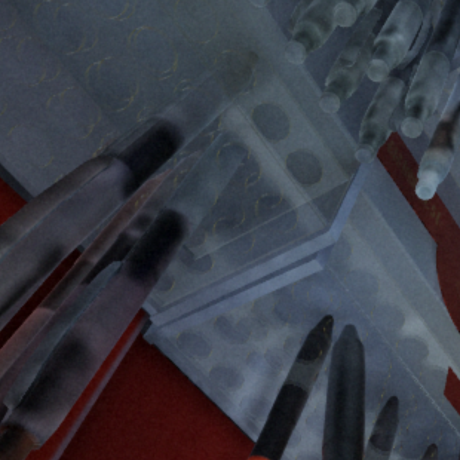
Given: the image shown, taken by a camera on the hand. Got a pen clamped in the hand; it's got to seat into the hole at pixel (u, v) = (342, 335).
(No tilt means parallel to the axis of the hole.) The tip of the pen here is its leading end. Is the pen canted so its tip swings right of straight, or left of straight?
Left
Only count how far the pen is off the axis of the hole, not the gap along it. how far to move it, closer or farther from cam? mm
farther, 6.4 mm
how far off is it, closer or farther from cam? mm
closer, 6.4 mm
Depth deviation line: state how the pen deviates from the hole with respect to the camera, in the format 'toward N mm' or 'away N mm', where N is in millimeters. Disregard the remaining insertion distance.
toward 6.4 mm
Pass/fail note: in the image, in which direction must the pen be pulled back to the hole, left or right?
Left
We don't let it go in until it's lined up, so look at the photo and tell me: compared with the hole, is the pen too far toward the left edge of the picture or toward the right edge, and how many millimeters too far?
Toward the right edge, 1.4 mm
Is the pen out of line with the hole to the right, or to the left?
right
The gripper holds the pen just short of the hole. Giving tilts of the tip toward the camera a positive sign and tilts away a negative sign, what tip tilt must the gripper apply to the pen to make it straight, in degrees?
+11°
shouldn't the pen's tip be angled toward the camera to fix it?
yes
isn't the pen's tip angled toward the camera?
no
